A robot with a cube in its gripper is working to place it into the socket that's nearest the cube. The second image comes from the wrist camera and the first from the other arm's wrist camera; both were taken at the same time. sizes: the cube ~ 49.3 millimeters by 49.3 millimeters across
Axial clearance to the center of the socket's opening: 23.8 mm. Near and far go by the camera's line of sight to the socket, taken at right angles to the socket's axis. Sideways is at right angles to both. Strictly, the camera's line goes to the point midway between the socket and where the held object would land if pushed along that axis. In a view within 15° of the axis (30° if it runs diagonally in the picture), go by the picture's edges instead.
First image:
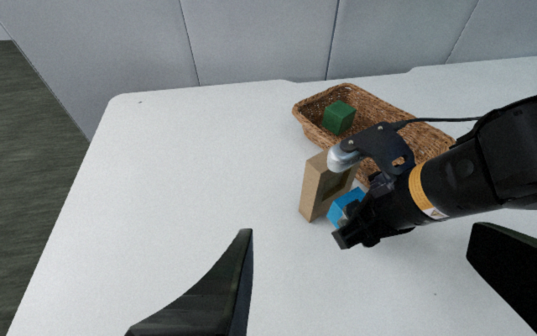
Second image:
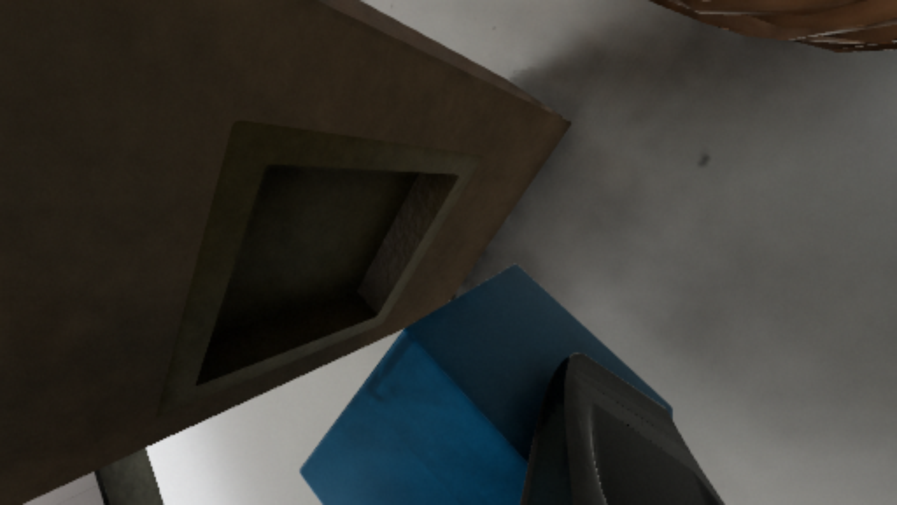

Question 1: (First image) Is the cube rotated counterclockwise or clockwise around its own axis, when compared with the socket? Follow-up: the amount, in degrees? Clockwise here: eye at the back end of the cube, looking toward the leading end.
0.1° counterclockwise
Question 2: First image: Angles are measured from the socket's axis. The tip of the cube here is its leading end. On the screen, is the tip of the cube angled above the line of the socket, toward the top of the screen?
Yes
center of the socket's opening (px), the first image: (336, 185)
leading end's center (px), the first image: (341, 201)
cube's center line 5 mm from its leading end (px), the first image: (343, 203)
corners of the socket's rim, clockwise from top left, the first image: (326, 182), (351, 167), (344, 187), (321, 202)
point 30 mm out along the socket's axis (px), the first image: (350, 198)
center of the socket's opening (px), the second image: (342, 268)
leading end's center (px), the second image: (417, 356)
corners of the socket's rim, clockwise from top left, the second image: (266, 163), (460, 174), (377, 316), (194, 386)
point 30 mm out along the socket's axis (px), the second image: (429, 365)
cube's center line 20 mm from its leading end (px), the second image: (477, 422)
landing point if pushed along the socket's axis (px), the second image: (357, 288)
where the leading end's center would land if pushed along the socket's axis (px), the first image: (330, 191)
